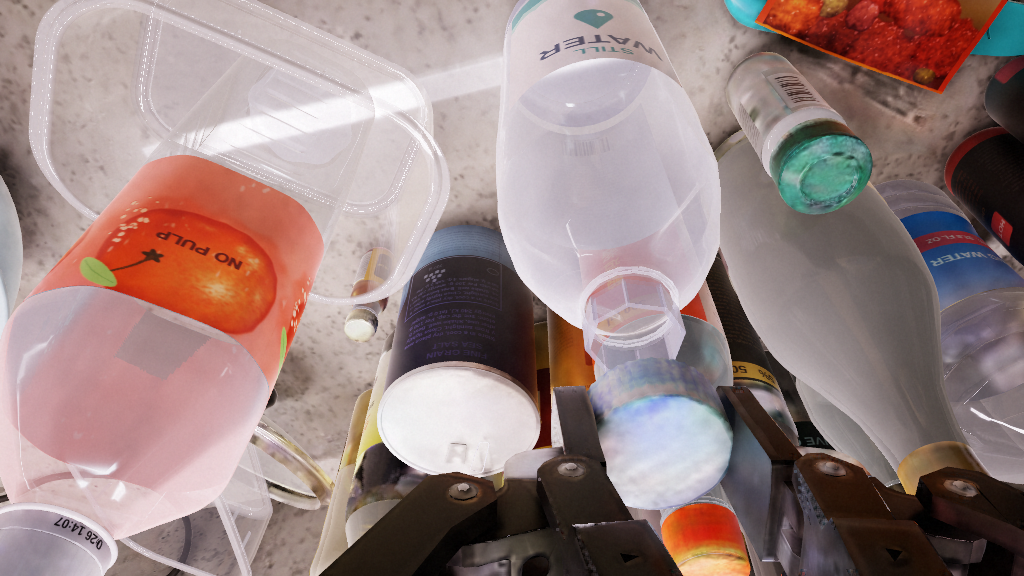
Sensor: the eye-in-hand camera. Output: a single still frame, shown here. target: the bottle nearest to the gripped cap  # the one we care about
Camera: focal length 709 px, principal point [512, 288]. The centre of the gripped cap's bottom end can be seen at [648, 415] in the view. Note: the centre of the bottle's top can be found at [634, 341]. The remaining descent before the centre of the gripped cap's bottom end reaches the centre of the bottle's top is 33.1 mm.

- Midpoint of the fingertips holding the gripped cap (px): [647, 425]
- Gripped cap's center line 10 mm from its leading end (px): [656, 443]
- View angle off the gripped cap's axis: 39°
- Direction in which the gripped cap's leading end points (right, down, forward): [0.00, -0.46, 0.89]
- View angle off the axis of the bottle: 42°
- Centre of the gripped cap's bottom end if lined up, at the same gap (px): [653, 433]
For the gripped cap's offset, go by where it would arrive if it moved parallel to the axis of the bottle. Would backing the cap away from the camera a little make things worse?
No
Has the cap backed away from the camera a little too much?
No
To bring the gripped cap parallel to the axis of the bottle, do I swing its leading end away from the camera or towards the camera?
Towards
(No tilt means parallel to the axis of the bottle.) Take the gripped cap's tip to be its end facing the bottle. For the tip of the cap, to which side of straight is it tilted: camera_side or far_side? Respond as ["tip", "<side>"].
["tip", "far_side"]
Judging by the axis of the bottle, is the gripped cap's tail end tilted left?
No
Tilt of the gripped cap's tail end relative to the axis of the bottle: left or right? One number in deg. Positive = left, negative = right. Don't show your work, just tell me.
-3
